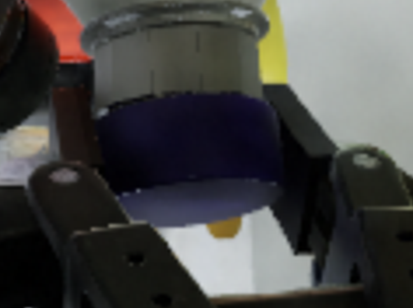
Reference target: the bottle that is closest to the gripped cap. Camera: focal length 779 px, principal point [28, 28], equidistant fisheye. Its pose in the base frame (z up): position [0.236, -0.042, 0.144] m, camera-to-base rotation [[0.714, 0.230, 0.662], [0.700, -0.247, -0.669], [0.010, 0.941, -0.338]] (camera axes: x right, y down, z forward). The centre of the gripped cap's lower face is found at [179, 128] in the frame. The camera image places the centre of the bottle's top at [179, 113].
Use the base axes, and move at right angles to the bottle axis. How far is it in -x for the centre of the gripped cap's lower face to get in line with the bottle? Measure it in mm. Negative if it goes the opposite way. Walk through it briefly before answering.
Move right ≈ 0.3 mm, along [0.56, 0.83, 0.00]
Move away from the camera ≈ -0.4 mm, along [0.83, -0.56, 0.00]
x: 0.3 × 0.56 + -0.4 × 0.83 = -0.2 mm
Final answer: 0.2
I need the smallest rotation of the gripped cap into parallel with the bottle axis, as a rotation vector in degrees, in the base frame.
[6, 5, 0]
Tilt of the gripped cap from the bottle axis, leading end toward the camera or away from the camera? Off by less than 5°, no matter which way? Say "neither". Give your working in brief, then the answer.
If it were straight, the gripped cap would be seen about 78° from end-on
It's seen about 71° from end-on
Its rear end leans 78 - 71 = 7° toward the camera, so its leading end points away from the camera
Final answer: Away
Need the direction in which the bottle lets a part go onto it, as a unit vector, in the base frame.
[0.00, 0.00, -1.00]
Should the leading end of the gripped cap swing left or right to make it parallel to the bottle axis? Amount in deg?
Right, 2°
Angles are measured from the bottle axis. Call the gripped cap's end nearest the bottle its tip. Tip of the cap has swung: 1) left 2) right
1
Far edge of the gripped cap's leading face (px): [181, 157]
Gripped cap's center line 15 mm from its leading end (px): [185, 198]
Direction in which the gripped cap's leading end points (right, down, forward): [-0.02, -0.89, 0.46]
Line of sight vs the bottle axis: 77°
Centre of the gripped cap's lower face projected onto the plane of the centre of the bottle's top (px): [178, 113]
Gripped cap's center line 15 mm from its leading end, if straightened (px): [183, 200]
